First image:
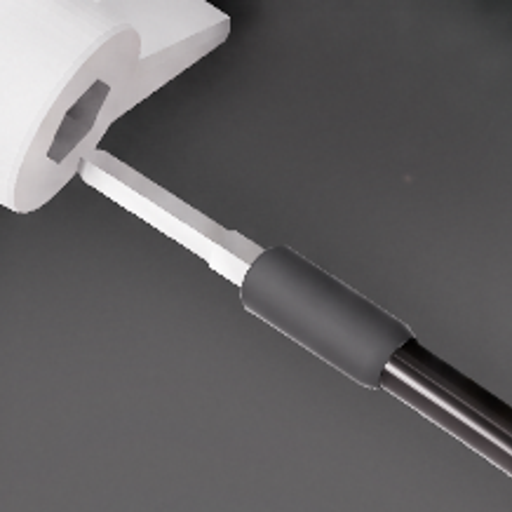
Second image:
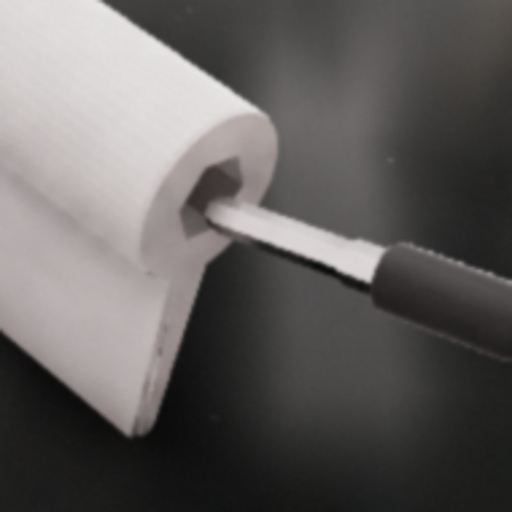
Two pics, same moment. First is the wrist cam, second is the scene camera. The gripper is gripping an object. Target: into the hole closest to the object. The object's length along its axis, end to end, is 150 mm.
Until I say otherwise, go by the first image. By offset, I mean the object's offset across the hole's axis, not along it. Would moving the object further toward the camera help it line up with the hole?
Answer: Yes
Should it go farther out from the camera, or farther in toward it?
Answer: Farther in toward the camera, 0.6 mm.
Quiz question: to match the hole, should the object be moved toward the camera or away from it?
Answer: Toward it
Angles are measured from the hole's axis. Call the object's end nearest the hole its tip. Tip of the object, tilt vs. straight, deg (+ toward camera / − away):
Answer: -14°
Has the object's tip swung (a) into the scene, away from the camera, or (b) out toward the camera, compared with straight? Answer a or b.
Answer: a
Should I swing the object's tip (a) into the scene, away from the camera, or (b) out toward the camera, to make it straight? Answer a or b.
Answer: b
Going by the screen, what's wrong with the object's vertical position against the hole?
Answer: It's low
